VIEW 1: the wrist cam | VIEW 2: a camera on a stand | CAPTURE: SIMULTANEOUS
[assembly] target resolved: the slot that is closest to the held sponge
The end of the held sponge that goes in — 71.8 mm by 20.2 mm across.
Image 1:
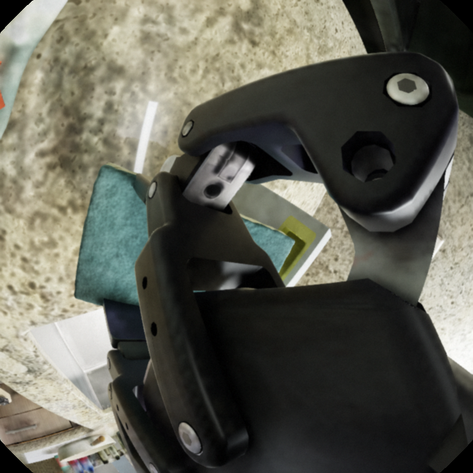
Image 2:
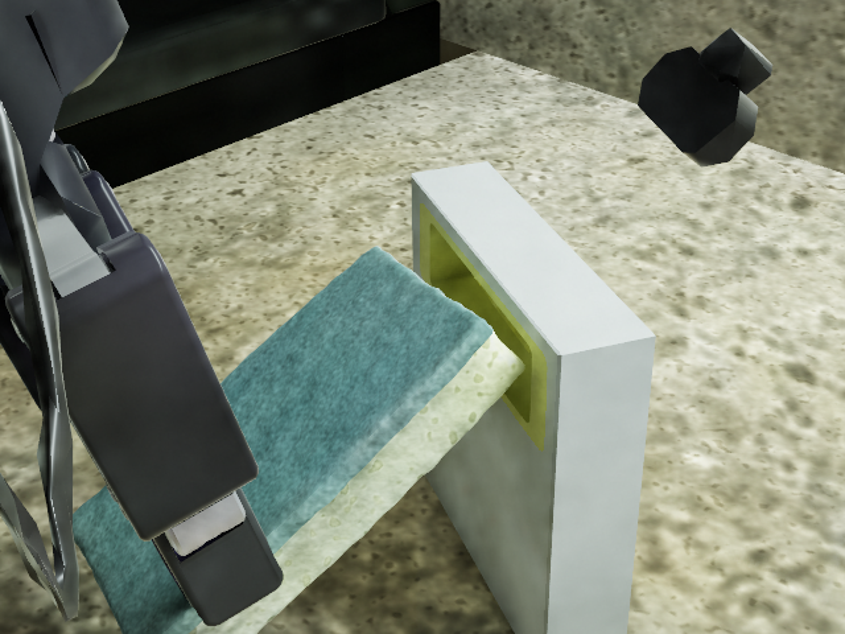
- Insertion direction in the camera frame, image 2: [0.94, -0.18, 0.28]
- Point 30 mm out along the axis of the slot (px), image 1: (246, 272)
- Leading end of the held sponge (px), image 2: (448, 300)
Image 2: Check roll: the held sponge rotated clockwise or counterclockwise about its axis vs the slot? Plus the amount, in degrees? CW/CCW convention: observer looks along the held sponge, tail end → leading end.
Counterclockwise, 8 degrees
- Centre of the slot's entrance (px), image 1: (263, 274)
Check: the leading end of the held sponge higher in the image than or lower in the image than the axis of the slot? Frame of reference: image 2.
Higher
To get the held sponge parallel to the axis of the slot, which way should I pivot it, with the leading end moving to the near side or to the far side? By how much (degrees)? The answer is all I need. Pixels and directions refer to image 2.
Far side, 7 degrees
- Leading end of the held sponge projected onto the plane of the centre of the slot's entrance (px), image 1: (269, 282)
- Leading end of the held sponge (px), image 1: (265, 282)
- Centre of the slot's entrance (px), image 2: (475, 316)
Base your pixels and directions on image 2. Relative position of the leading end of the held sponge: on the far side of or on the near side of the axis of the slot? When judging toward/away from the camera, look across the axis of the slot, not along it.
Near side
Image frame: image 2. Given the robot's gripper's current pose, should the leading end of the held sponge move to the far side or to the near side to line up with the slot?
Far side
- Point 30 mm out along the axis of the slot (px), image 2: (370, 337)
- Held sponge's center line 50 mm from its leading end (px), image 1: (198, 265)
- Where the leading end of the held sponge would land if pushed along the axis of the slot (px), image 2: (478, 295)
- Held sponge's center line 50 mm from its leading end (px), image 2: (309, 430)
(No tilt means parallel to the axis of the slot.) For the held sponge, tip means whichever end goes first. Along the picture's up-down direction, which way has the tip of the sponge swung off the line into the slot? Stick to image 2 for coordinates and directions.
Upward
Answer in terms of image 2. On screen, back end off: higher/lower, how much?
Lower, 32°
